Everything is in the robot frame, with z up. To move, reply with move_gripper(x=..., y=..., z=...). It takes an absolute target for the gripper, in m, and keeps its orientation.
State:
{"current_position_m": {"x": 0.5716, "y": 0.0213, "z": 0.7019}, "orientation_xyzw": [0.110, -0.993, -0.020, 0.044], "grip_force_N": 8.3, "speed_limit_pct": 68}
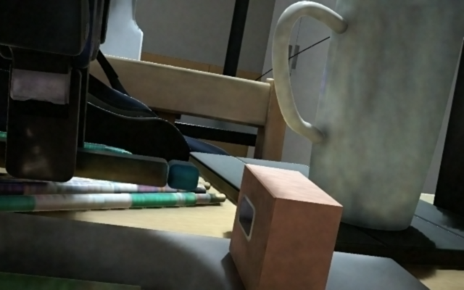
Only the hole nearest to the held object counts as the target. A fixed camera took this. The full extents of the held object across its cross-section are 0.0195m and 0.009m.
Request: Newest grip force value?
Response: 8.3 N

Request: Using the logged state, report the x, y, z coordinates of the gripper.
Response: {"x": 0.5716, "y": 0.0213, "z": 0.7019}
